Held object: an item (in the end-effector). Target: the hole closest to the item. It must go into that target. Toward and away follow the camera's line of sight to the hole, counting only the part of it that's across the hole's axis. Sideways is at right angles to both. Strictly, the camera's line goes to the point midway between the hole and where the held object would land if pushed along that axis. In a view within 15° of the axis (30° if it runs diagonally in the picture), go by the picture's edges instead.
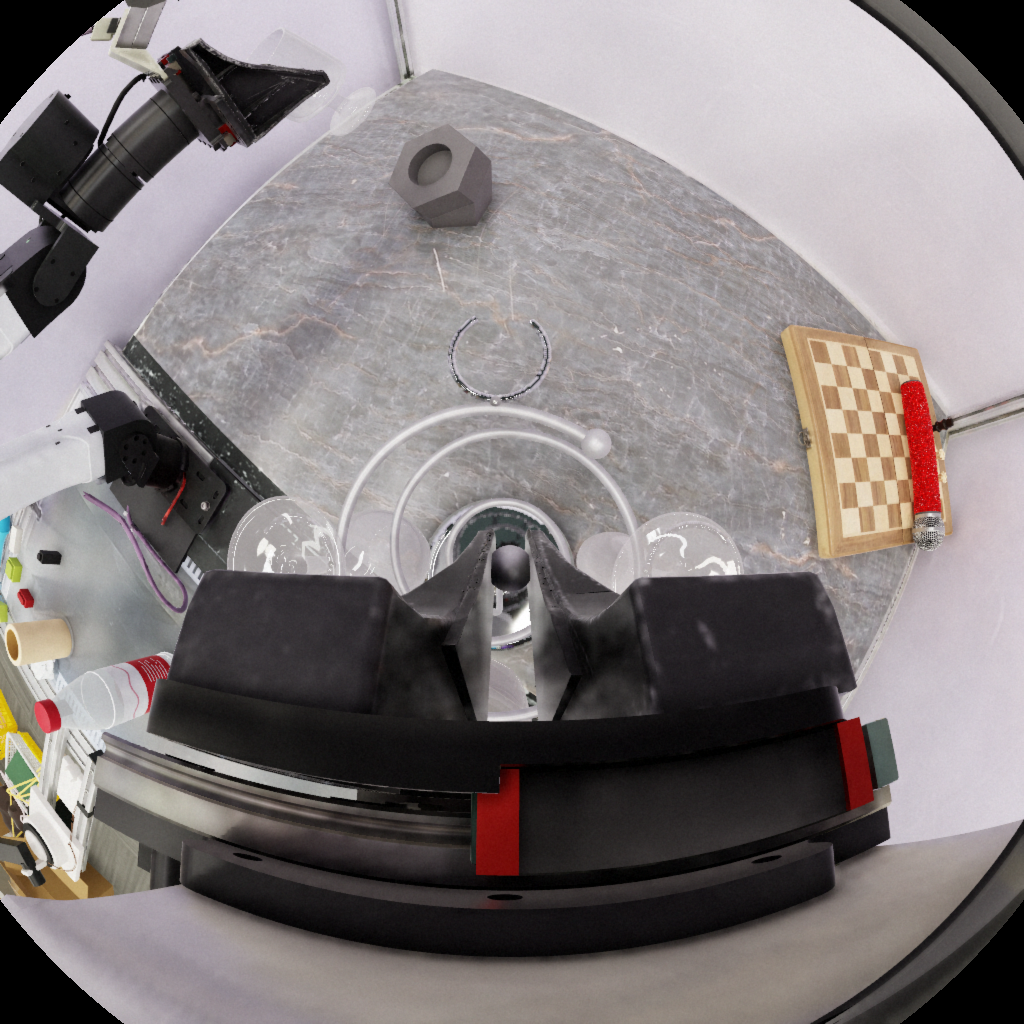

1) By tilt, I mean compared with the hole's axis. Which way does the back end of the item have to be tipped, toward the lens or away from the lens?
Toward the lens

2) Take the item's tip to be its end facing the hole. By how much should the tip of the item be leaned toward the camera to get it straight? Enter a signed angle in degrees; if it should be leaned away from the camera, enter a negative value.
-8°

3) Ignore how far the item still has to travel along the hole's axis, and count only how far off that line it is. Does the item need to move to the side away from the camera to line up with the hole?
Yes

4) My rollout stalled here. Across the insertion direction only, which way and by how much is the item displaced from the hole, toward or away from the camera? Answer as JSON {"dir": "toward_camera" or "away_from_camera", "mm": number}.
{"dir": "toward_camera", "mm": 6.6}

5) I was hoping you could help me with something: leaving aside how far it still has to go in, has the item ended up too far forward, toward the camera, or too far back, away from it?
forward
